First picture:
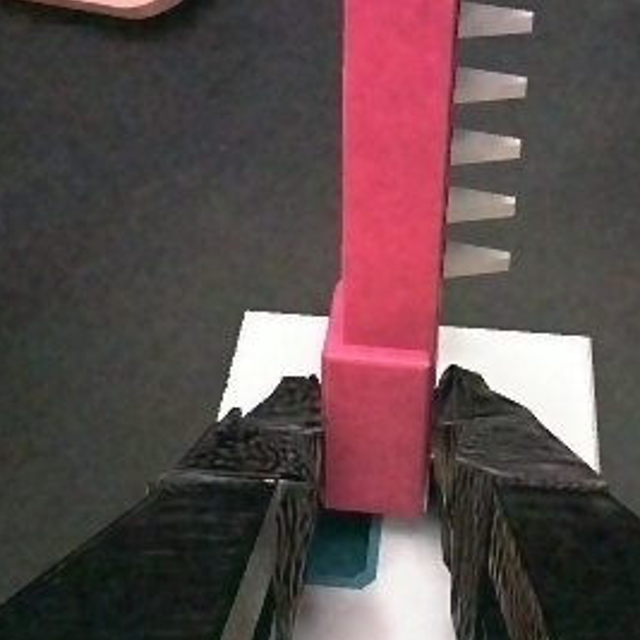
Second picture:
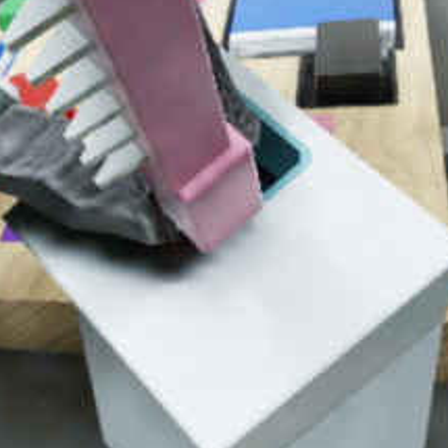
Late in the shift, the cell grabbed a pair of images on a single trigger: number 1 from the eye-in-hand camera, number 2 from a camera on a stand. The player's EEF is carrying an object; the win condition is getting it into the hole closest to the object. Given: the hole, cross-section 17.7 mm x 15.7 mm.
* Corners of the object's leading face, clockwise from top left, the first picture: [336, 426], [433, 435], [424, 523], [320, 513]

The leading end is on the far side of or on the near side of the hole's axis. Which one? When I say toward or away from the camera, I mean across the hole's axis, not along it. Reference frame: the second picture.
Near side

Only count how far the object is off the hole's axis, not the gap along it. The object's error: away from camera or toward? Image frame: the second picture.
Toward the camera.

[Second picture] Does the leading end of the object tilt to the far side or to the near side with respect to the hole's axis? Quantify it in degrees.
1 degree to the far side

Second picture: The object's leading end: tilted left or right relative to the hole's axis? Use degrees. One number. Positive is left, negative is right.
1
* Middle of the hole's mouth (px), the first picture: [304, 510]
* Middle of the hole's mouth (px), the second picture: [228, 155]
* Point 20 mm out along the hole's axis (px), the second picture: [210, 99]
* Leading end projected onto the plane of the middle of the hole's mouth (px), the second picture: [209, 207]
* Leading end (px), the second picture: [207, 202]
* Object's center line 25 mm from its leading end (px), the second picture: [182, 138]
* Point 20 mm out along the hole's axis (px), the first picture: [303, 385]
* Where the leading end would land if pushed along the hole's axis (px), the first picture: [378, 486]
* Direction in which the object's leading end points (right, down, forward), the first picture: [-0.02, 0.84, 0.54]
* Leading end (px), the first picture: [378, 473]

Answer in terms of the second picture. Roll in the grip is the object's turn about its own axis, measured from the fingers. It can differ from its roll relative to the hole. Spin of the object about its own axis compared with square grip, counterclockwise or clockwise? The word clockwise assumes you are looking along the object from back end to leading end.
Clockwise

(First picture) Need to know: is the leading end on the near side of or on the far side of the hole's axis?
Far side
